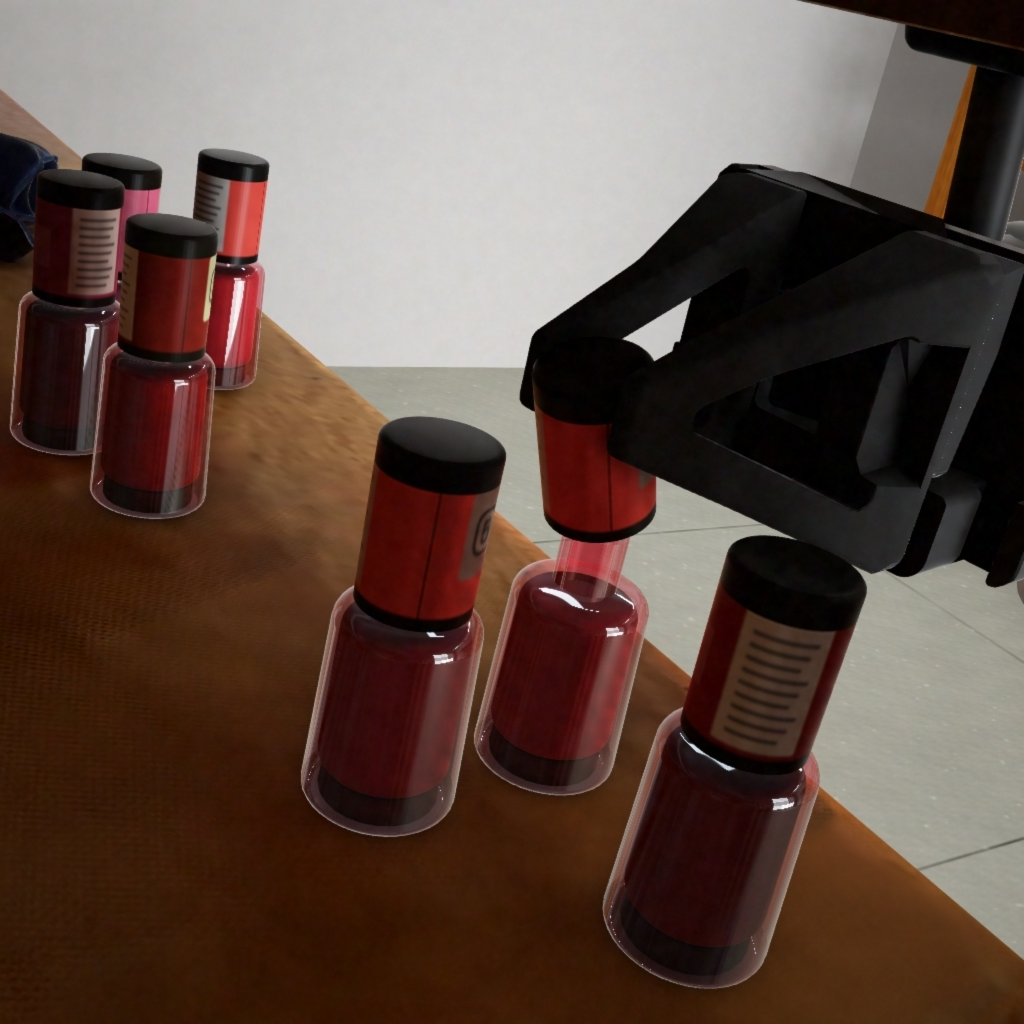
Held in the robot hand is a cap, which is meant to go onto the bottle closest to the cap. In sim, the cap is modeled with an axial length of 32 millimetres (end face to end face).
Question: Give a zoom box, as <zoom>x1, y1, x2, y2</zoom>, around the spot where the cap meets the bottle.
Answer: <zoom>490, 280, 780, 570</zoom>
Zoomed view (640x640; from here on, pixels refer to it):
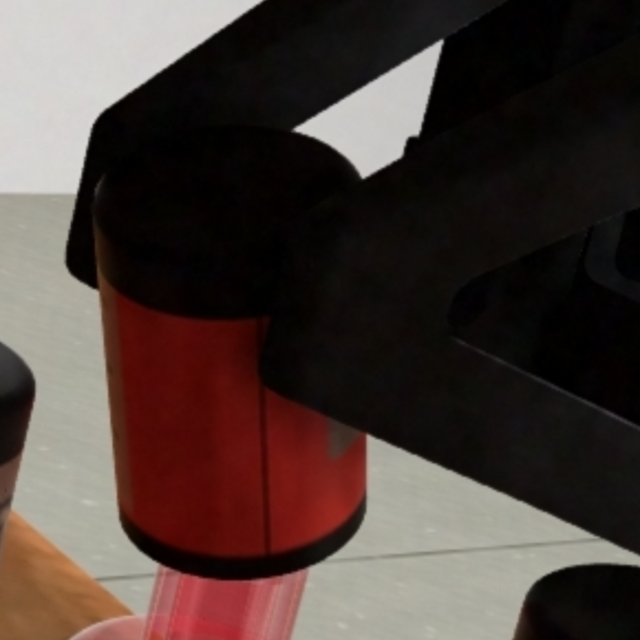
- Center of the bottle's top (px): [237, 550]
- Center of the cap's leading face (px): [242, 502]
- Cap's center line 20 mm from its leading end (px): [233, 310]
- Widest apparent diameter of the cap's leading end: 249 px
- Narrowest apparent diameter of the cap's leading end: 150 px
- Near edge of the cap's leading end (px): [231, 580]
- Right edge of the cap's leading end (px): [366, 510]
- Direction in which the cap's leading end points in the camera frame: [0.08, 0.79, 0.60]
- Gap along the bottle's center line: 4.5 mm
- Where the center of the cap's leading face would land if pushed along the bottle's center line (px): [230, 548]
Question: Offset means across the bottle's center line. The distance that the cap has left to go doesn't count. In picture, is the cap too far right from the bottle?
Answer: No
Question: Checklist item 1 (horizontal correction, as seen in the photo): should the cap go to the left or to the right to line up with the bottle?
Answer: Right
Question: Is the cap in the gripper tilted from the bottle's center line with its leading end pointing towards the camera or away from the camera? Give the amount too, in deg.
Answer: Away, 16.2°
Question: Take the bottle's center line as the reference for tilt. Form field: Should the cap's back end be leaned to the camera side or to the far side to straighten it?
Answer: The back end should be leaned 16.2° to the far side.
